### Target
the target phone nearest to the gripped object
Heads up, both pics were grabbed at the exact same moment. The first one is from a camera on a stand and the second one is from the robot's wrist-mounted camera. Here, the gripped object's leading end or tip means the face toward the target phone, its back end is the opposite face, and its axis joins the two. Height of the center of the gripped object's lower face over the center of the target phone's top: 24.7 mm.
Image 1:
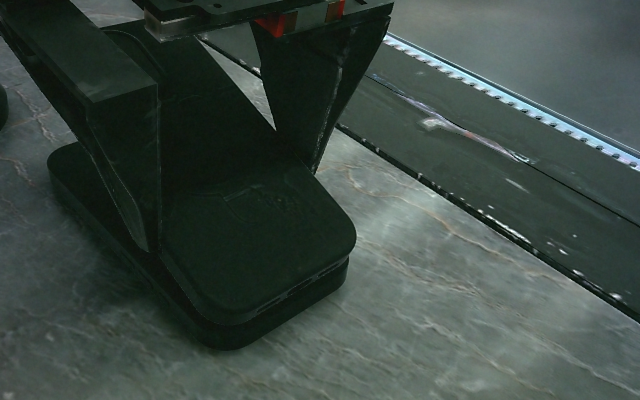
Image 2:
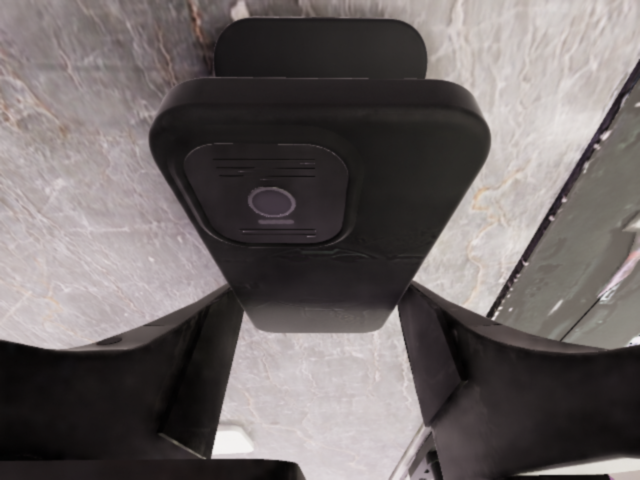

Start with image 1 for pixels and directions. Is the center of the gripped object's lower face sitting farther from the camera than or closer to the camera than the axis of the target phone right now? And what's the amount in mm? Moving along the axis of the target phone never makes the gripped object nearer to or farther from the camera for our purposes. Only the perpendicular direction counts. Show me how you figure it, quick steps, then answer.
Image 1: leading end at (190, 157), target phone at (188, 199)
Image 2: leading end at (319, 255), target phone at (319, 216)
Let g be the gap along the axis, d the offset away from image 1's camera, and s the offset to the right in image 1
s ≈ 1.6 mm
In image 1 it looks 18.0 mm out along the axis: 0.79 g + 0.61 d = 18.0
In image 2 it looks 16.4 mm out along the axis: 0.56 g - 0.7 d + 0.44 s = 16.4
Solving: g = 24.8 mm, d = -2.6 mm
Answer: closer, 2.6 mm

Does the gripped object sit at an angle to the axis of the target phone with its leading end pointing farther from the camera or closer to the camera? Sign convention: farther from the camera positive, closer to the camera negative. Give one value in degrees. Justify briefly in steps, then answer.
Leading end at (190, 157)
10 mm back along its center line: (194, 142)
If it were straight, that would be at (189, 138)
The difference has a component of 3.5 px closer to the camera
At about 1.26 px/mm, that's 3.5 / 1.26 = 2.8 mm
Its back end leans asin(2.8 / 10) = 16° that way, so its leading end points farther from the camera
Answer: 16

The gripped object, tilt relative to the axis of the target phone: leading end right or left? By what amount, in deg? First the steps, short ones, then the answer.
Leading end at (190, 157)
10 mm back along its center line: (194, 142)
If it were straight, that would be at (189, 138)
The difference has a component of 4.3 px right
At about 2.43 px/mm, that's 4.3 / 2.43 = 1.8 mm
Its back end leans asin(1.8 / 10) = 10° that way, so its leading end points left
Answer: left, 10 degrees
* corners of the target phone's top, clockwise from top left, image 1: (38, 151), (168, 111), (360, 254), (219, 338)
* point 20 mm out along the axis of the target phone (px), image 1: (187, 163)
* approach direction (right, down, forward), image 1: [-0.09, 0.79, 0.60]
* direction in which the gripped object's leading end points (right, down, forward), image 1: [-0.32, 0.59, 0.74]
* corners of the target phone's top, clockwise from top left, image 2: (206, 22), (434, 24), (377, 315), (260, 315)
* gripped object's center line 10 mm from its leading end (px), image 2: (319, 277)
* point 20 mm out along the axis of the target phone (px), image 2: (319, 243)
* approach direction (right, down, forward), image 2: [0.00, -0.62, 0.78]
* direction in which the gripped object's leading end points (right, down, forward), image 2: [0.00, -0.84, 0.54]
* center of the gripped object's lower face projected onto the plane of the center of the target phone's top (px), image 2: (319, 221)
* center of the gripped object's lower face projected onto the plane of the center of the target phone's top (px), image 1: (192, 203)
